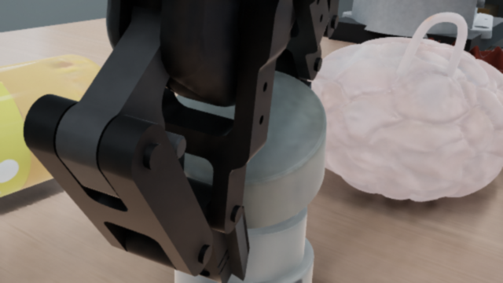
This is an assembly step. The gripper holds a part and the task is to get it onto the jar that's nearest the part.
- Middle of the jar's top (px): (246, 203)
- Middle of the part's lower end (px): (248, 166)
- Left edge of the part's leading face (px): (173, 168)
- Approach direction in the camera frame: [-0.04, 0.93, 0.36]
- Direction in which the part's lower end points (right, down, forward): [0.06, 0.69, 0.72]
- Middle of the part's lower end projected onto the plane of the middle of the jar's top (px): (246, 203)
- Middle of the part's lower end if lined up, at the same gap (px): (247, 166)

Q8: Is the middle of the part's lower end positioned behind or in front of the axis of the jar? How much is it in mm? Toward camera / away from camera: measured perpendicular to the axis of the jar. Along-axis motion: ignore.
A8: 0.2 mm behind

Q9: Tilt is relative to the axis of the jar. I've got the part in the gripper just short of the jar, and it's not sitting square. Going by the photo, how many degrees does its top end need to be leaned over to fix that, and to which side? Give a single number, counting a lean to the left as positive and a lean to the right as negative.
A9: -5°

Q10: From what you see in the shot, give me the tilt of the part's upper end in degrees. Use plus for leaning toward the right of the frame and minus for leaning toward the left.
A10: -5°

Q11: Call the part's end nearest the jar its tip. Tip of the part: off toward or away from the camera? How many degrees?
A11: Away, 26°

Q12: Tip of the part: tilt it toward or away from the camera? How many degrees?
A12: Toward, 26°
